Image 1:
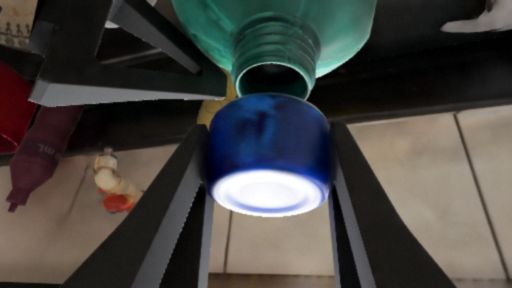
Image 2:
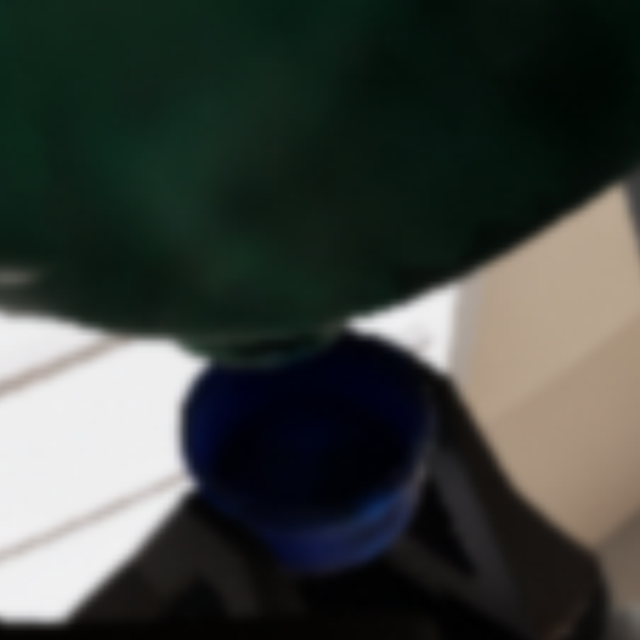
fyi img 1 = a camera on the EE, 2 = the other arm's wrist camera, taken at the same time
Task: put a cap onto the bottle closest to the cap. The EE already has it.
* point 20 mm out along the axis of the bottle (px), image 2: (260, 376)
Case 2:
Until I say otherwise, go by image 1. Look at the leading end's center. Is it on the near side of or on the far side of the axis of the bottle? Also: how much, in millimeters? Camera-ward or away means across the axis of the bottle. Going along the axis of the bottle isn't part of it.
near side, 7 mm
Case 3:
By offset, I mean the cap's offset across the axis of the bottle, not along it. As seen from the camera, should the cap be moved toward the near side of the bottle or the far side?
far
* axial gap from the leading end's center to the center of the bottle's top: 23 mm
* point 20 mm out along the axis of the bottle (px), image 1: (269, 137)
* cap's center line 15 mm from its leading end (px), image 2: (309, 469)
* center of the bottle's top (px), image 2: (253, 284)
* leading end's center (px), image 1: (269, 132)
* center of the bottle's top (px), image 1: (272, 89)
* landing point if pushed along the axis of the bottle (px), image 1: (273, 74)
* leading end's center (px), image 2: (303, 415)
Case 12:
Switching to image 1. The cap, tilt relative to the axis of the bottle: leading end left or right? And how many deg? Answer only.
left, 1°
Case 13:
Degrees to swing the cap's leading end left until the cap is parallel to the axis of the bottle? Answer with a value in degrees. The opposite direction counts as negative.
-1
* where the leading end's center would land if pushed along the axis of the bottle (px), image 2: (301, 312)
